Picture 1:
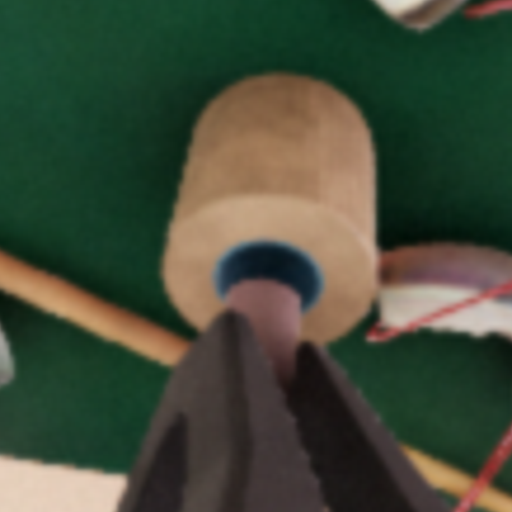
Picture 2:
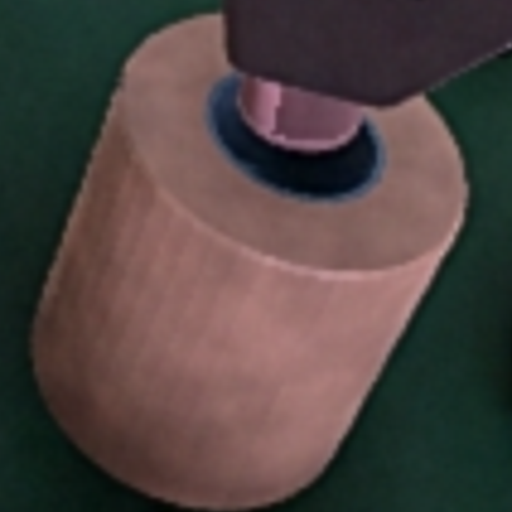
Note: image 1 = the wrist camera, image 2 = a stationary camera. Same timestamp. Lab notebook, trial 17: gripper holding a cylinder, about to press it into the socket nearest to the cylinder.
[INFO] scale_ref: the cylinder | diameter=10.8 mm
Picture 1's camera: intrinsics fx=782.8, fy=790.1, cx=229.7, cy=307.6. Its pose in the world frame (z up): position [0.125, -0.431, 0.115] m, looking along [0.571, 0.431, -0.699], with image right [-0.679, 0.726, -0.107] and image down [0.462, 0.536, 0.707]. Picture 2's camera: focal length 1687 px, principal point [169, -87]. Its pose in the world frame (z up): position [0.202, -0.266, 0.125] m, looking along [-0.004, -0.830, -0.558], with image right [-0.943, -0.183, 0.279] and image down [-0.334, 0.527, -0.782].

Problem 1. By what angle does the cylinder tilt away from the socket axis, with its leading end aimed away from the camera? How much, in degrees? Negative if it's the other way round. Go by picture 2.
7.2
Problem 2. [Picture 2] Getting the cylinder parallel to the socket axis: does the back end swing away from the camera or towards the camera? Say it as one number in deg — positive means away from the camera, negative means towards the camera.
7.2
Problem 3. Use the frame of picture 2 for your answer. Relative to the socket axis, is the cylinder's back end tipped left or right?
Left
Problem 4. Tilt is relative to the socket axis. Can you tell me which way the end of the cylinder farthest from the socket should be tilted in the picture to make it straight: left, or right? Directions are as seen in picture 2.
Right
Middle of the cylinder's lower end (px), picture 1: [264, 297]
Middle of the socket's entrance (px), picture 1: [268, 282]
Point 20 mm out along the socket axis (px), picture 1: [256, 389]
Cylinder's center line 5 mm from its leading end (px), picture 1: [260, 326]
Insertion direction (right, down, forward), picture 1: [0.11, -0.71, 0.70]
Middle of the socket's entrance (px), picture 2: [295, 132]
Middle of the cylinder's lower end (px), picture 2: [299, 109]
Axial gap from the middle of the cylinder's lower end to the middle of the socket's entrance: 2.7 mm
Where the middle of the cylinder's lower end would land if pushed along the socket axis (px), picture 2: [289, 131]
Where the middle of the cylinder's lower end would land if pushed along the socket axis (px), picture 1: [266, 284]
